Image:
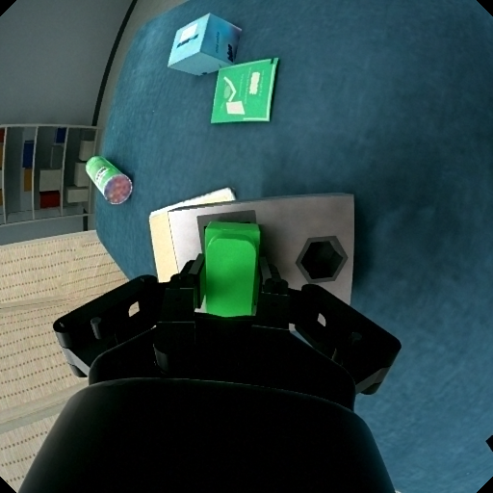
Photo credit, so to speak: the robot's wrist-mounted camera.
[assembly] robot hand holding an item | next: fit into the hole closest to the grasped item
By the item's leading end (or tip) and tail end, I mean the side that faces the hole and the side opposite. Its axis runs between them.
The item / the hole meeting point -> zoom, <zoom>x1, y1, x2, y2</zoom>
<zoom>120, 160, 310, 350</zoom>
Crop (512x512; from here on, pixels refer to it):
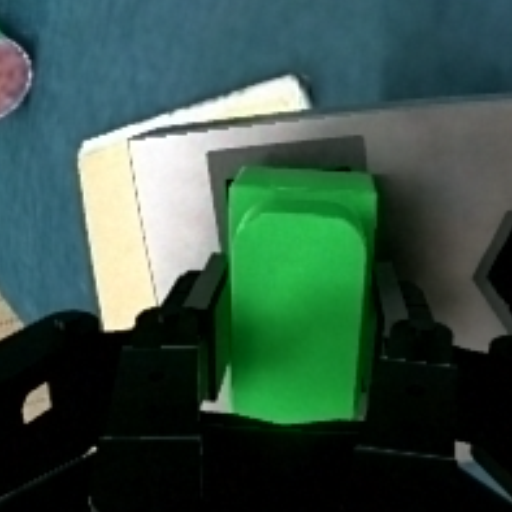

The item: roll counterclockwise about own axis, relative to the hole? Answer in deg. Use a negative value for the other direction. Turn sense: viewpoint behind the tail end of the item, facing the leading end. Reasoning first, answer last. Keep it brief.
Across its leading end, its midline runs from (239, 286) to (361, 292)
Matched to the hole, that would run from (240, 295) to (361, 283)
So it's rolled about 9° clockwise
Answer: -9

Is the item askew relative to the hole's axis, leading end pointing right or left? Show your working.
Leading end at (300, 289)
30 mm back along its center line: (295, 339)
If it were straight, that would be at (285, 338)
The difference has a component of 10.0 px right
At about 4.6 px/mm, that's 10.0 / 4.6 = 2.2 mm
Its tail end leans asin(2.2 / 30) = 4° that way, so its leading end points left
Answer: Left

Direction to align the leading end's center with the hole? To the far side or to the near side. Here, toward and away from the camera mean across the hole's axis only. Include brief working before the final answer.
Leading end at (300, 289), hole at (301, 291)
Gap along the axis ≈ 3.2 mm
Pushed straight in, it lands at (301, 285)
Its miss has a component of 6.3 px to the near side
Scale that way ≈ 3.47 px/mm
Offset = 6.3 / 3.47 = 1.8 mm
Answer: Far side
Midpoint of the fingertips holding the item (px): (299, 302)
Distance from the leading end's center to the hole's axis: 1.9 mm
